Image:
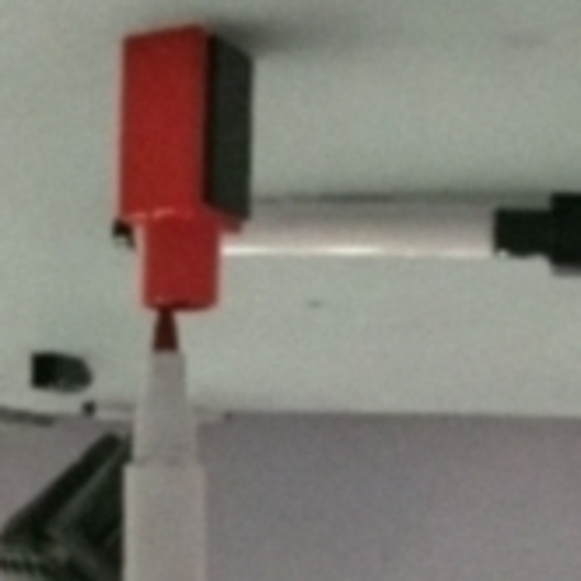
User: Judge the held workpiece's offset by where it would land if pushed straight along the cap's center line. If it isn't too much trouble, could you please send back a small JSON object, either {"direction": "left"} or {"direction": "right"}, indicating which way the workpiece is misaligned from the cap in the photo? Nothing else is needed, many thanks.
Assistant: {"direction": "left"}
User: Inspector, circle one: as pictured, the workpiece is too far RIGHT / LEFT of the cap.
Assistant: Left
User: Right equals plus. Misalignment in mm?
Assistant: -1.6 mm
